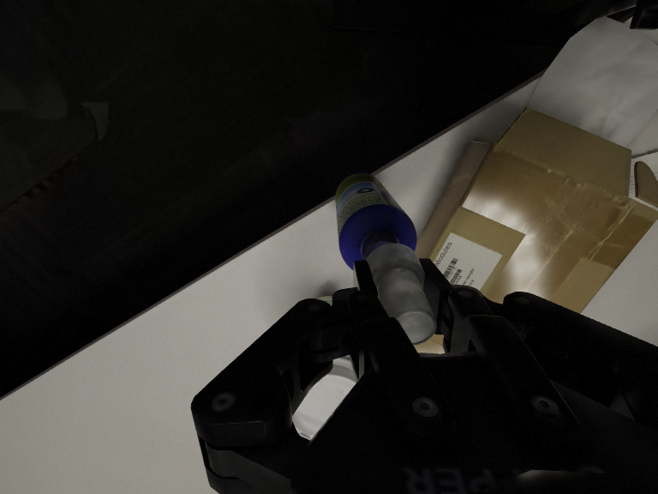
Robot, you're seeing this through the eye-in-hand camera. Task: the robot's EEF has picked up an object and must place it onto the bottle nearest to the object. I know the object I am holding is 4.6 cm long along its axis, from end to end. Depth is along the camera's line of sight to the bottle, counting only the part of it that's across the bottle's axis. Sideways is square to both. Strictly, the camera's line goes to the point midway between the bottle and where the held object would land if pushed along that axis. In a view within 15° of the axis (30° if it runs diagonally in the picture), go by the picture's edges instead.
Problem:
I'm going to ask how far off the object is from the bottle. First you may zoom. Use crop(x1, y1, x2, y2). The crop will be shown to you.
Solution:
crop(330, 210, 510, 390)
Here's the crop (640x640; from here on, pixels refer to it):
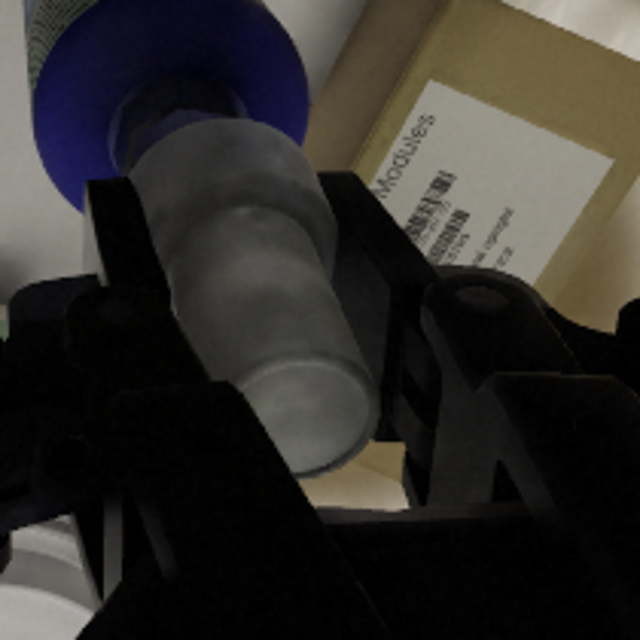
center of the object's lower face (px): [217, 203]
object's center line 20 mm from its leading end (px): [247, 285]
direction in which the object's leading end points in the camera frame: [-0.02, -0.48, 0.88]
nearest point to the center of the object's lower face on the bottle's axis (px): [215, 222]
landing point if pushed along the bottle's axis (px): [193, 148]
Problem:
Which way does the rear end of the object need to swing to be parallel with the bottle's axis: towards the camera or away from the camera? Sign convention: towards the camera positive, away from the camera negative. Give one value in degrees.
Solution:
+6
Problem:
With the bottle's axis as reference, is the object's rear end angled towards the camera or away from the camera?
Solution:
away
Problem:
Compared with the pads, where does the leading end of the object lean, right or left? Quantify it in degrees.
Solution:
0°
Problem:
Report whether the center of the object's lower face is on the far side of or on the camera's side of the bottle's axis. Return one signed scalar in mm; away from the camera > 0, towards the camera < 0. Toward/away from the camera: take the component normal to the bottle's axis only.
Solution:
-2.7
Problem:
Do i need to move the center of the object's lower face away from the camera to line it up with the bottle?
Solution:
yes
